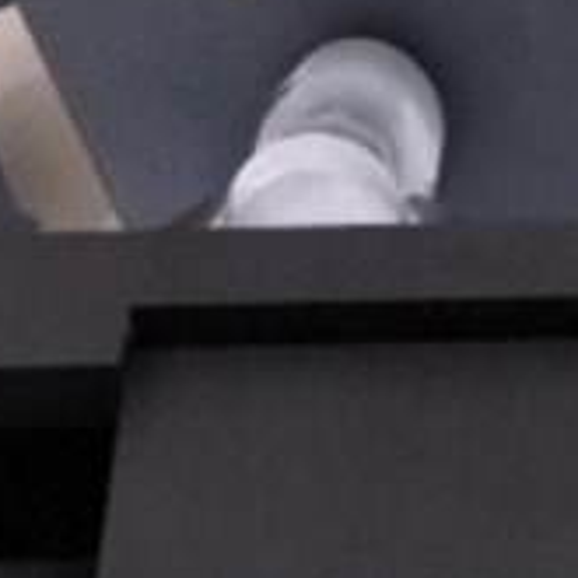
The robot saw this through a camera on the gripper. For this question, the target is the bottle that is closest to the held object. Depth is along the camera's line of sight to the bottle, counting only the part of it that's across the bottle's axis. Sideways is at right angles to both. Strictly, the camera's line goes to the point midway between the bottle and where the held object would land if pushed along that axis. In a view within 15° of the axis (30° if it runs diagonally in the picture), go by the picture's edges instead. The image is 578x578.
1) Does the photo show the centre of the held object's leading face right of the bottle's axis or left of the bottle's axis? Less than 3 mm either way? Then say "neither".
neither
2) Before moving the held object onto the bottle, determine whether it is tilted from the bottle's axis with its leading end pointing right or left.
Left
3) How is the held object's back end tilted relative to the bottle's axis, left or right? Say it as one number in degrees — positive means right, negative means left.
14
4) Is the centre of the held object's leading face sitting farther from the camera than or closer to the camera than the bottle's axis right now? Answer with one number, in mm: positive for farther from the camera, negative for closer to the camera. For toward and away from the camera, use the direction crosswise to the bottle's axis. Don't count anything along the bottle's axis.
0
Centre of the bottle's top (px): [329, 193]
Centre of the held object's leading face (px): [315, 217]
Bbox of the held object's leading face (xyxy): [225, 129, 405, 306]
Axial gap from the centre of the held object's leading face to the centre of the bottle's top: 12 mm
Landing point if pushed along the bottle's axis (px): [327, 190]
